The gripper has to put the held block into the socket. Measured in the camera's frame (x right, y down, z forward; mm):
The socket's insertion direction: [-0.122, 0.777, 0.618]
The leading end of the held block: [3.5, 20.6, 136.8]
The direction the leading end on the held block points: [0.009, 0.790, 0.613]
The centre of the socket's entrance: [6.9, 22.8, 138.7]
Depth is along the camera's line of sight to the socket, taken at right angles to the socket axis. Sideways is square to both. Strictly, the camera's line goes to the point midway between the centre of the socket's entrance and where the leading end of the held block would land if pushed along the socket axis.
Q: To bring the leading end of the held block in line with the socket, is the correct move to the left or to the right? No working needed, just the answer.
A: Right
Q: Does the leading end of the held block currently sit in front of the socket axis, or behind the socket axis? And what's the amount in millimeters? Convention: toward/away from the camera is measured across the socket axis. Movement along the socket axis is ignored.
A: In front, 0.8 mm
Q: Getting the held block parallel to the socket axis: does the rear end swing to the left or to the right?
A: Right
